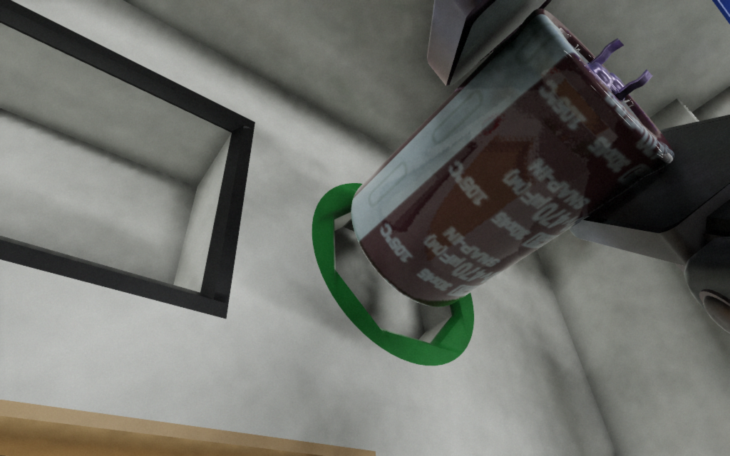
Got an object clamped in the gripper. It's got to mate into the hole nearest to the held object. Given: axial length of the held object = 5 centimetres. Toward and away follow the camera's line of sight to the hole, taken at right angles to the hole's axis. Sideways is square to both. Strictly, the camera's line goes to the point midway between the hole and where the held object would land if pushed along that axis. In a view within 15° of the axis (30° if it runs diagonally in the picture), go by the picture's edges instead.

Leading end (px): (406, 243)
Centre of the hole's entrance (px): (399, 265)
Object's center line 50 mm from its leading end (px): (632, 59)
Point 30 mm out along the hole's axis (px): (509, 179)
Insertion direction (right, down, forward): [-0.60, 0.55, 0.59]
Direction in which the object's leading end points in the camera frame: [-0.60, 0.55, 0.57]
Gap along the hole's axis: 4.9 mm
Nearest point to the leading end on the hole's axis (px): (415, 253)
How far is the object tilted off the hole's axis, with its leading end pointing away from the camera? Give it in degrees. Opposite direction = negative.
-1
